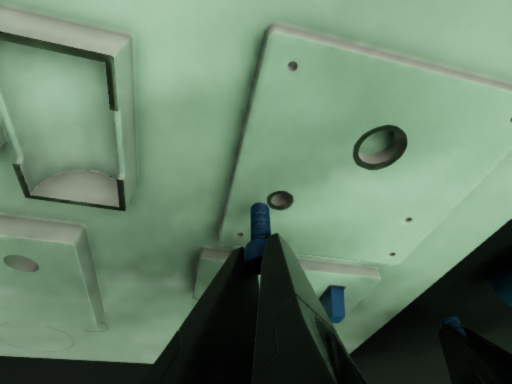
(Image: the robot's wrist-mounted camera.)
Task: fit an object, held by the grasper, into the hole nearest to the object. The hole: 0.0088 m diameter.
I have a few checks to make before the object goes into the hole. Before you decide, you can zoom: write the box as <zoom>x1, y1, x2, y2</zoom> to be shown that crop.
<zoom>200, 130, 350, 280</zoom>
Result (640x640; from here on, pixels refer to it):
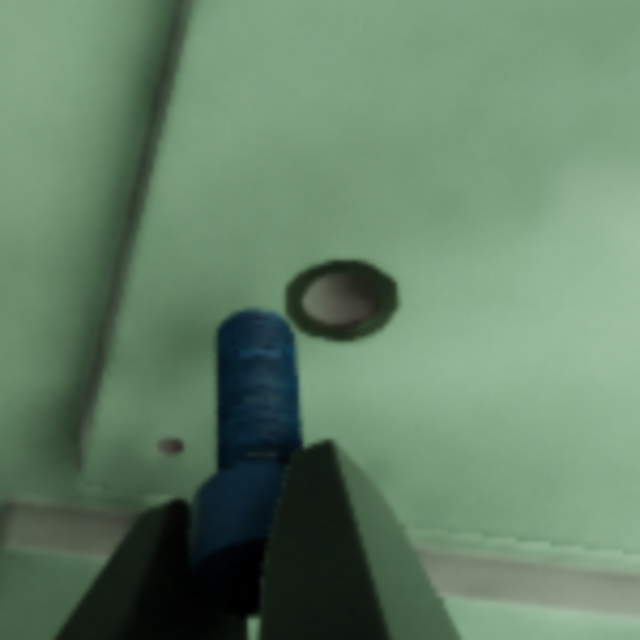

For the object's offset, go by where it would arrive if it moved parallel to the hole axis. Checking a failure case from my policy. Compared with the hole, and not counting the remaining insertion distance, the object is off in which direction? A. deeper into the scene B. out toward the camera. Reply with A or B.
B

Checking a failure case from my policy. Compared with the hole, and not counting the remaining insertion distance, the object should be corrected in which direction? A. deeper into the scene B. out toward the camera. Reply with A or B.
A

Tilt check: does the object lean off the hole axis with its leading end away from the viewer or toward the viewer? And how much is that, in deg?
1° toward

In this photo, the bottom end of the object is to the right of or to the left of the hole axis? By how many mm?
9.3 mm left

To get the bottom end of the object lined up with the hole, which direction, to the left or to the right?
Right

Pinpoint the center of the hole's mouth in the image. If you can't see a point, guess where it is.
x=341, y=301

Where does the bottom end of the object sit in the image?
x=255, y=336

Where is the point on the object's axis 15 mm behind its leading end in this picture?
x=259, y=457

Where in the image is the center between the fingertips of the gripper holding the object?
x=266, y=489

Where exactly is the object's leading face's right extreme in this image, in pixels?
x=295, y=333

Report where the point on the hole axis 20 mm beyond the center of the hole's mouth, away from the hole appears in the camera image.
x=358, y=442

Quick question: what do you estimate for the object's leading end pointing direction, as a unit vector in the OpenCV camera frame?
[-0.02, -0.69, 0.72]

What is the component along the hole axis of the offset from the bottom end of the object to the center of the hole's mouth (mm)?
13.5

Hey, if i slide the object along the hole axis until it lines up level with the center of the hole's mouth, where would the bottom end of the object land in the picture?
x=251, y=245
